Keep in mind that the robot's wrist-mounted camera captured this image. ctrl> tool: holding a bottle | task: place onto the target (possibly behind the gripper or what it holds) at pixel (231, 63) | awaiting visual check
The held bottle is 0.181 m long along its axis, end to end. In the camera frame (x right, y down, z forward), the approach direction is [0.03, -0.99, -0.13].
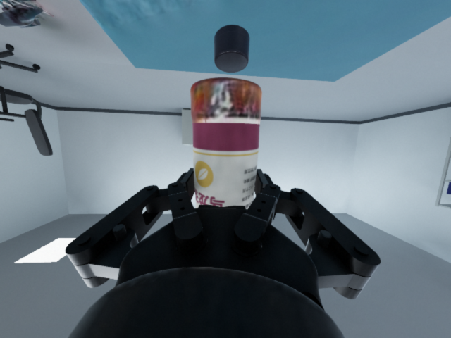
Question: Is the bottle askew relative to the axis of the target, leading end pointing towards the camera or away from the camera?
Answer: towards

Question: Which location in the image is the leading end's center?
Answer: [226, 87]

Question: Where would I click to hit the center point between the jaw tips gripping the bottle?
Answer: [225, 176]

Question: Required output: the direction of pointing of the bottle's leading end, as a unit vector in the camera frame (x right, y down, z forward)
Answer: [0.02, -0.96, -0.29]

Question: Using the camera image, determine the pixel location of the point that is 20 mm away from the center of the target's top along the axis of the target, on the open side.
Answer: [230, 87]

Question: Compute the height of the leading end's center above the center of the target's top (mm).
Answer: 20

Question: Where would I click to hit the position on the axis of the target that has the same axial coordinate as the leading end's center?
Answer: [230, 88]

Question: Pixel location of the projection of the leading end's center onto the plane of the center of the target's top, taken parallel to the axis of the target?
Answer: [226, 62]
